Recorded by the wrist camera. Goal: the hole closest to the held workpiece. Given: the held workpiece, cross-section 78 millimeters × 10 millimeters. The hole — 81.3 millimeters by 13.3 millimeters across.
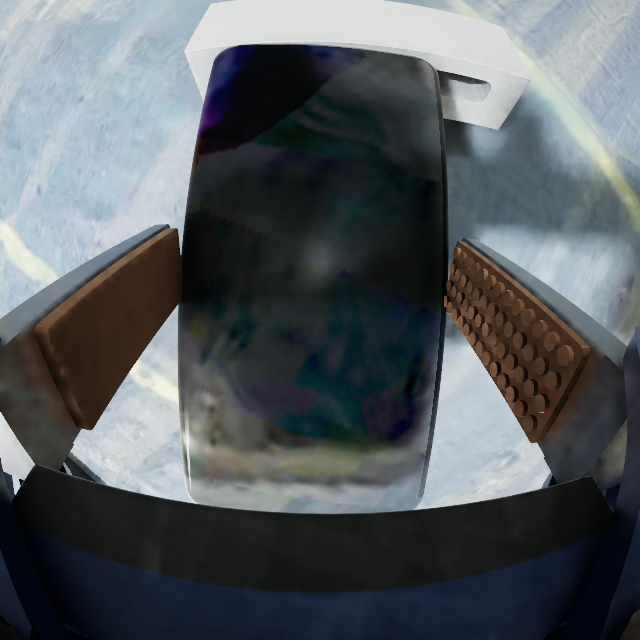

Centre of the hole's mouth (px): x=395, y=75
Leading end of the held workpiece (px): x=327, y=49
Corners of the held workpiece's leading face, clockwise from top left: x=227, y=42, x=427, y=55, x=420, y=69, x=231, y=57
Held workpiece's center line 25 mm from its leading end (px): x=324, y=102
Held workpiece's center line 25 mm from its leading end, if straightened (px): x=325, y=92
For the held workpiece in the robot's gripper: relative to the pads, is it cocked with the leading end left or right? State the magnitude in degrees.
0 degrees
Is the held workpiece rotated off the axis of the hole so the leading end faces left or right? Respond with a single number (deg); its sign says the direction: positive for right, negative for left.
3
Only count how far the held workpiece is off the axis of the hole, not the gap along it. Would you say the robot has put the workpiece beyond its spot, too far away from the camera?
No
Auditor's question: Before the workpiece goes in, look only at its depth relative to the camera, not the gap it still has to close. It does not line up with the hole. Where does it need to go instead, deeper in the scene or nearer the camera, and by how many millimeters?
Deeper in the scene, 18.1 mm
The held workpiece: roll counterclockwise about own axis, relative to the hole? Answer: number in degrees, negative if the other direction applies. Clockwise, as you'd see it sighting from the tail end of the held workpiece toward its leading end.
-2
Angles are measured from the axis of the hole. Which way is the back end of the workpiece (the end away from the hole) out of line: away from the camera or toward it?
Away from the camera
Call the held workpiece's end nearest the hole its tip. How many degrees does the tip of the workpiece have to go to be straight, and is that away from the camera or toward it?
12°, away from the camera
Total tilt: 13 degrees
